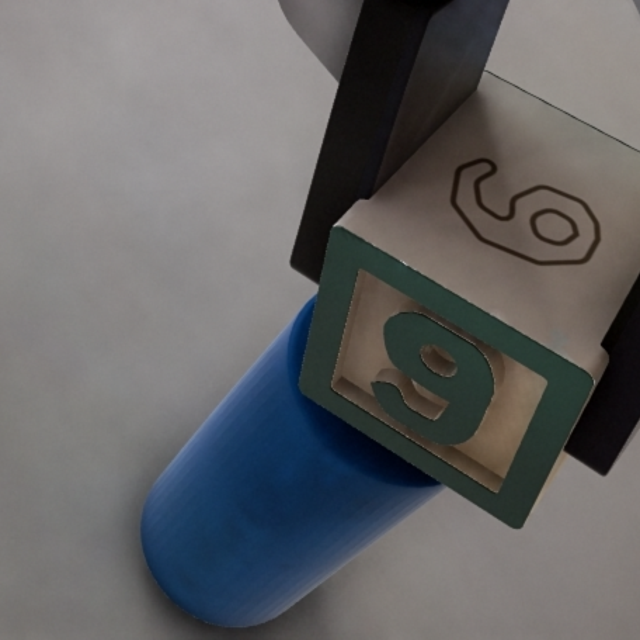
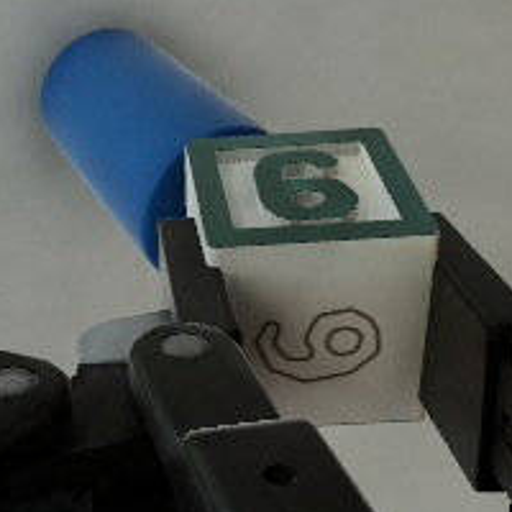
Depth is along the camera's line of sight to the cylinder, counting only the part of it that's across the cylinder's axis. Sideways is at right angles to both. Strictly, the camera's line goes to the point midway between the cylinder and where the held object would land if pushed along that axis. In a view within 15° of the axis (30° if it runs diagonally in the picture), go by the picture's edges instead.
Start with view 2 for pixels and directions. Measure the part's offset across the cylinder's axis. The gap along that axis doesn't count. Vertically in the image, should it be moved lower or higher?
Lower
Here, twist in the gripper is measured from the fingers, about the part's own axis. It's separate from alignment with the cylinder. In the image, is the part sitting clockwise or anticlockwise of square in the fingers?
anticlockwise
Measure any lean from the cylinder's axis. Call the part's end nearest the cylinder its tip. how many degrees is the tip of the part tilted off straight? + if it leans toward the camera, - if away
-8°
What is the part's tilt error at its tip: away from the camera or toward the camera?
The tip is off by 8° away from the camera.
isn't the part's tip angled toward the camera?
no
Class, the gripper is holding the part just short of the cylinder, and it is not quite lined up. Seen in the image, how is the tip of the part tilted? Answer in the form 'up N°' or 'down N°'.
up 16°
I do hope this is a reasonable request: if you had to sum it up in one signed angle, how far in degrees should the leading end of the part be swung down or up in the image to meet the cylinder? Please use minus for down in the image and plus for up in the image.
-16°
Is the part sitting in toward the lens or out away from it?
out
